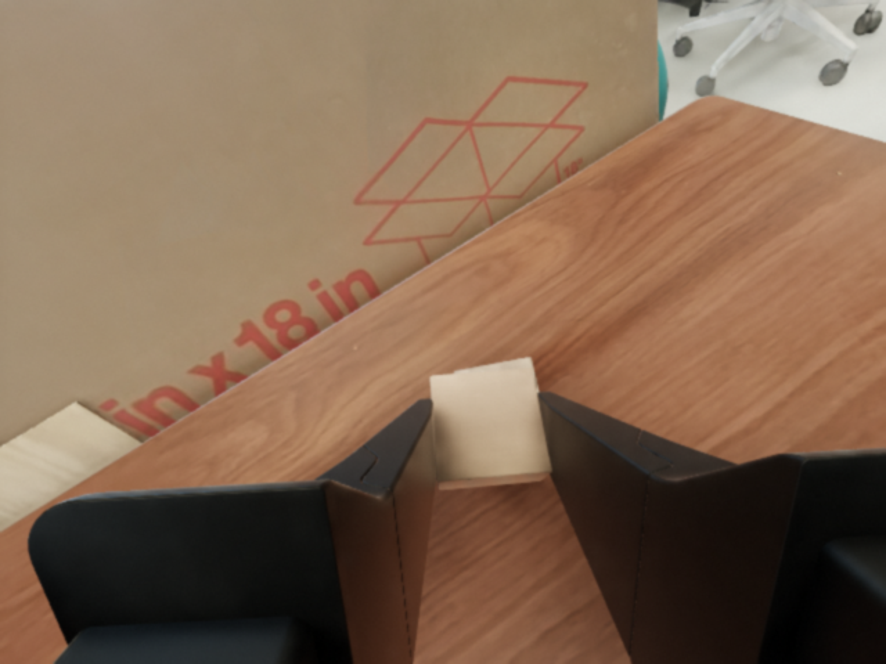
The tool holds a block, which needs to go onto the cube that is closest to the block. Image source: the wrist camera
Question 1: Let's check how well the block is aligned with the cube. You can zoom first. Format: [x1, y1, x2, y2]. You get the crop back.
[270, 250, 610, 590]
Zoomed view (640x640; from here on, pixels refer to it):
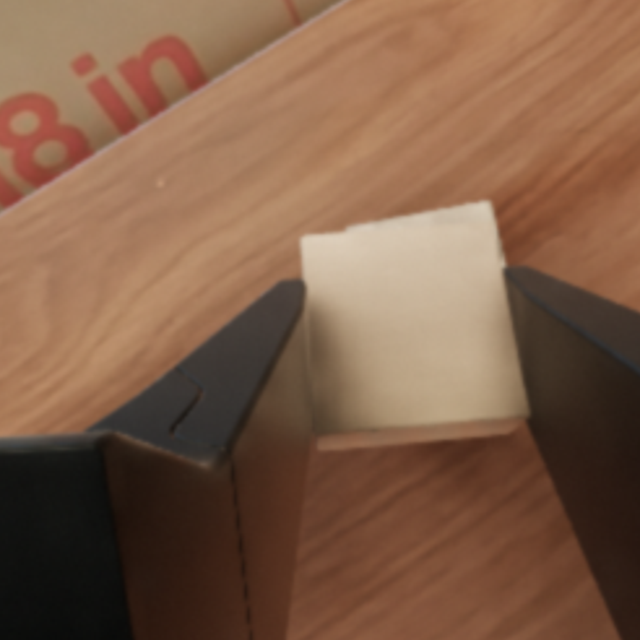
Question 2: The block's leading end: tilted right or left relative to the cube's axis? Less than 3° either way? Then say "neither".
left
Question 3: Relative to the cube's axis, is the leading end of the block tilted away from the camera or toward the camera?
away
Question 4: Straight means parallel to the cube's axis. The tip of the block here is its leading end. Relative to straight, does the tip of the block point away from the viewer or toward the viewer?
away
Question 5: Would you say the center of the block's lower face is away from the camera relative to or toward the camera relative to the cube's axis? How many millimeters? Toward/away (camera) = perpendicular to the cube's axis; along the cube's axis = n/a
toward, 14 mm
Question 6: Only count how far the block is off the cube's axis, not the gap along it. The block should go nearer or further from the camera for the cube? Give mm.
Further, 14 mm.
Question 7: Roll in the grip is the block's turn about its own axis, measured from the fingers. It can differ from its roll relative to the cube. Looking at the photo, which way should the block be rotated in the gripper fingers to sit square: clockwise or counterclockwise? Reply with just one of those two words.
clockwise
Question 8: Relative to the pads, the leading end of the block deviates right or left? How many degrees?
0°
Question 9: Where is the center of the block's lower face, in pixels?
x=402, y=348
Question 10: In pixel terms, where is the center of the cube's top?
x=426, y=280
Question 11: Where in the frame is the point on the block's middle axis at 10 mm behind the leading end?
x=406, y=330
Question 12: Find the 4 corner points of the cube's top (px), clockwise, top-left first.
x=343, y=225, x=490, y=197, x=524, y=345, x=356, y=371
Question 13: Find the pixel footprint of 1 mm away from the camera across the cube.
5.1
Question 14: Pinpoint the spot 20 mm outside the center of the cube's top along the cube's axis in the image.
x=407, y=227
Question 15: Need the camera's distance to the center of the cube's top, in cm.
13.5 cm
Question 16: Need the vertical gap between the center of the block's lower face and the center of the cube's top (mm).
10 mm
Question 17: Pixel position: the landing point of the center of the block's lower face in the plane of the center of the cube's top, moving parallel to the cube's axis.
x=413, y=369
